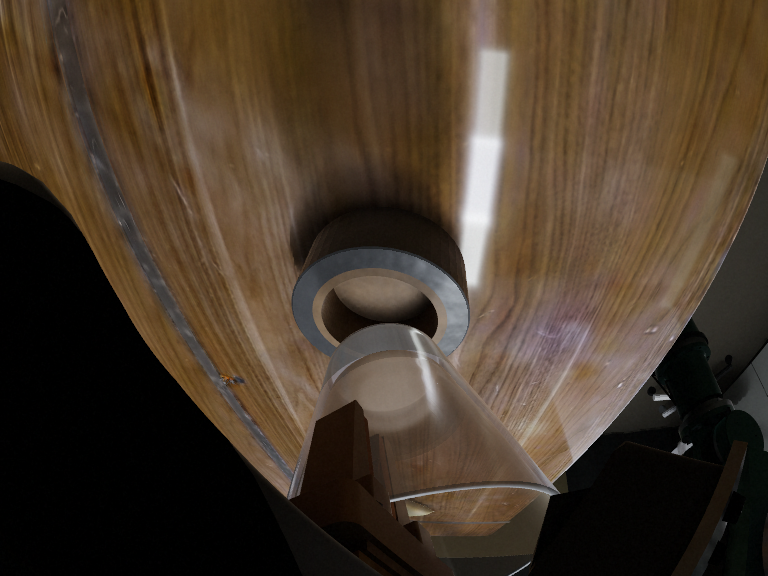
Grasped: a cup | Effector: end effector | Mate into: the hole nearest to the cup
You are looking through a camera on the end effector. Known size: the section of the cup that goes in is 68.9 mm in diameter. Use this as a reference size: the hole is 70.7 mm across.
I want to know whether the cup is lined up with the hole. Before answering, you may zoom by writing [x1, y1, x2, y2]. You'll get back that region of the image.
[170, 150, 550, 530]
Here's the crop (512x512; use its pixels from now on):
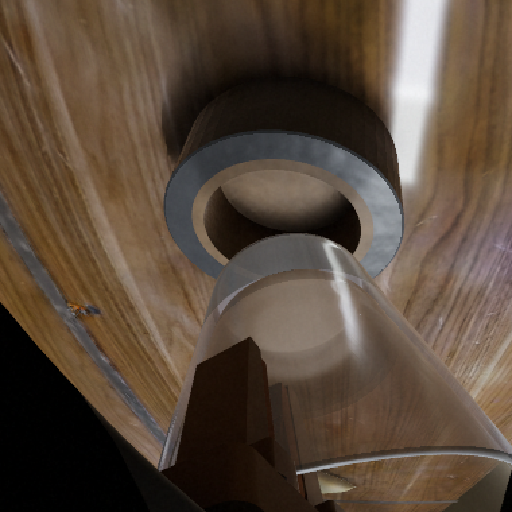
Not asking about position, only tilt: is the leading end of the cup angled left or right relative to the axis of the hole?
left
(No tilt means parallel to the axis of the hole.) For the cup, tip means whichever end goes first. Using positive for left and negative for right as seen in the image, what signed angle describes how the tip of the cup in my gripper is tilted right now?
10°
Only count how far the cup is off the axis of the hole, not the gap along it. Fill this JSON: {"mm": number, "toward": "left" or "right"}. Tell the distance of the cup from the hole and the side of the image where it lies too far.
{"mm": 7.4, "toward": "right"}
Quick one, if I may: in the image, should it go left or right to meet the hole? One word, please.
left
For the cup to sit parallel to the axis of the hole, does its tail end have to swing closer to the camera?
no
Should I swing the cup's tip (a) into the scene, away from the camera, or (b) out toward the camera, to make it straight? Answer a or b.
b
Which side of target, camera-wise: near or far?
Near.
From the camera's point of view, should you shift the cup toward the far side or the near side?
The far side
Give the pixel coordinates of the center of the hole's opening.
(281, 230)
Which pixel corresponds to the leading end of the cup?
(290, 298)
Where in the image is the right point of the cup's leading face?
(364, 299)
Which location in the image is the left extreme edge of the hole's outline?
(203, 219)
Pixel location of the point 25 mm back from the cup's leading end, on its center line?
(298, 341)
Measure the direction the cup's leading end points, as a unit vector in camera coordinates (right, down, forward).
[-0.11, -0.40, 0.91]
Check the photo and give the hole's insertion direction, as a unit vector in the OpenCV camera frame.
[0.10, -0.66, 0.74]
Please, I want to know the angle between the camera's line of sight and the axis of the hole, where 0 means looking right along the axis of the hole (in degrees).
48
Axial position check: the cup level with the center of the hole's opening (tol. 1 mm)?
no
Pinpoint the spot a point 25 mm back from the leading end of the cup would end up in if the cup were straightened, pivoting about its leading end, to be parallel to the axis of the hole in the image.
(283, 355)
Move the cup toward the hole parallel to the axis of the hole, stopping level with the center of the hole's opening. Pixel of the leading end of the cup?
(299, 223)
